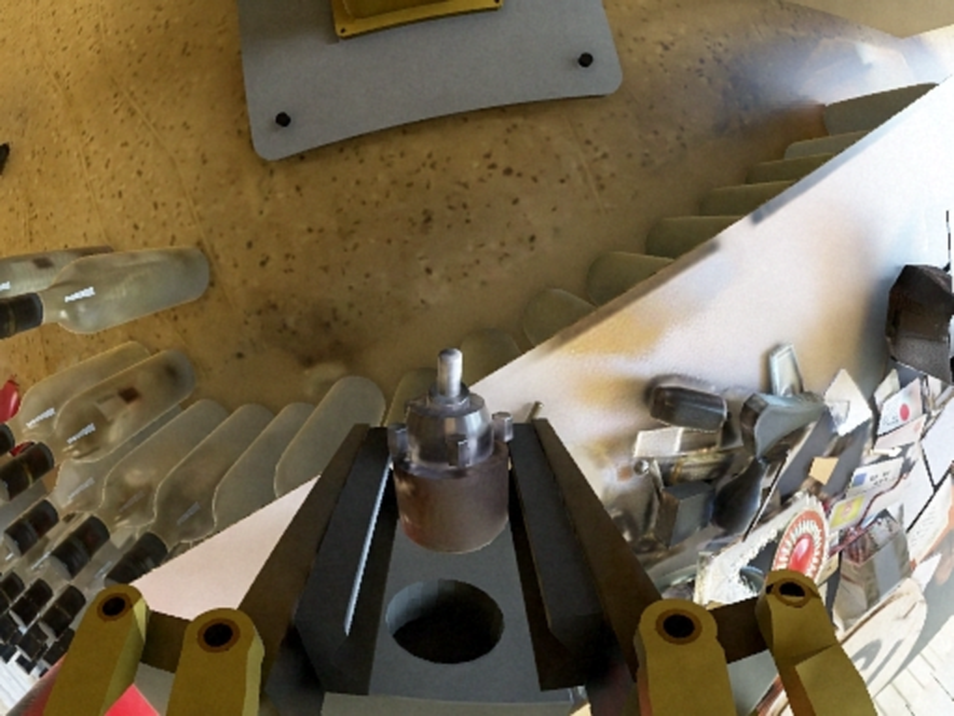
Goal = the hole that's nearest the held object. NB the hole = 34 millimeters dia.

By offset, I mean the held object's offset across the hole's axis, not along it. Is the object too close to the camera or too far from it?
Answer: Too far
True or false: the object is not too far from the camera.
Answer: False
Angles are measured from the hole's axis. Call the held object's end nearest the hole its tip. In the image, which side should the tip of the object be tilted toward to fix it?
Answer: Left
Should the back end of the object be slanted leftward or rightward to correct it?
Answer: It should be slanted rightward.
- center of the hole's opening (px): x=445, y=618
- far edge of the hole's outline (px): x=449, y=579
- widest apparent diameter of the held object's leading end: 103 px
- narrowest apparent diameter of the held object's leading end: 61 px
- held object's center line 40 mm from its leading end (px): x=446, y=384
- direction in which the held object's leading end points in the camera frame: [0.03, 0.96, 0.28]
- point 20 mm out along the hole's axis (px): x=451, y=570
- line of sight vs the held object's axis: 53 degrees
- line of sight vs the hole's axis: 41 degrees
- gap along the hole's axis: 29.1 mm
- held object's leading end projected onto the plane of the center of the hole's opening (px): x=446, y=595
